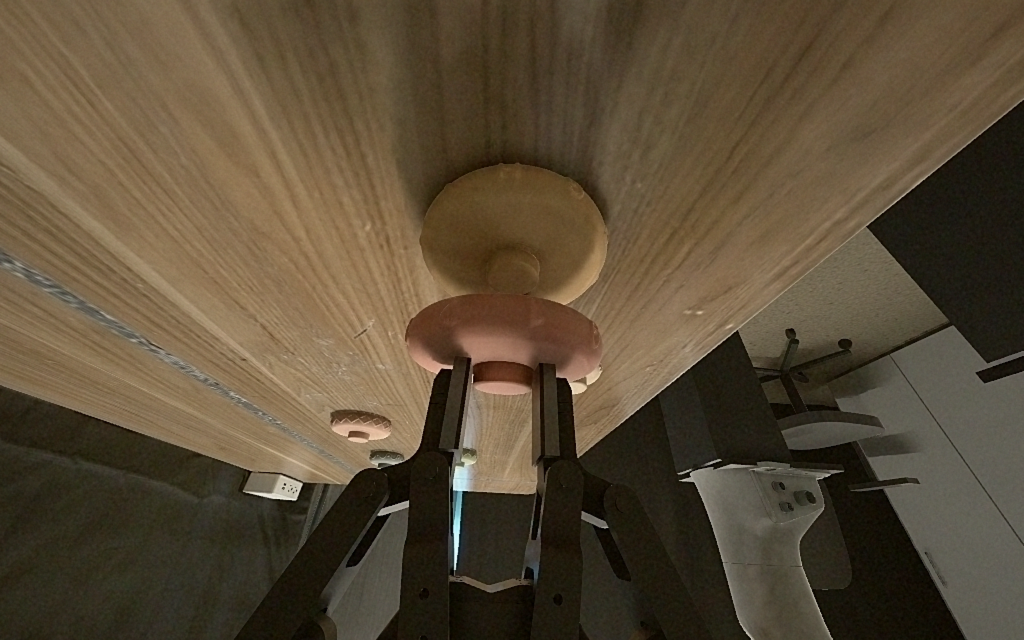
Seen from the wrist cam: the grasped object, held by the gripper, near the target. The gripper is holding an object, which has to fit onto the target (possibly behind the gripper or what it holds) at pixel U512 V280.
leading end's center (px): x=506, y=332
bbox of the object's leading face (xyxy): [417, 289, 594, 358]
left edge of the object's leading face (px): x=419, y=327
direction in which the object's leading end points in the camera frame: [0.05, -0.91, 0.41]
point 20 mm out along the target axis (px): x=511, y=314
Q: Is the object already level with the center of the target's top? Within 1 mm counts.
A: no
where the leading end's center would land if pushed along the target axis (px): x=508, y=290
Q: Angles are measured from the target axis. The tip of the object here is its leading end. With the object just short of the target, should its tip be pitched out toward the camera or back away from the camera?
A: Back away from the camera
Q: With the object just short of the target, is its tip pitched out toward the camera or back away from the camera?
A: Out toward the camera
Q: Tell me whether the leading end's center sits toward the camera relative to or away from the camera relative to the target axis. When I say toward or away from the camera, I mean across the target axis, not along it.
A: away
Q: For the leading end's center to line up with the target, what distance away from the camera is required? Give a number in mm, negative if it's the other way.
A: -7.7
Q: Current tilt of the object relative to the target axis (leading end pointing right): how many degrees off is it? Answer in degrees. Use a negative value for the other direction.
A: +1
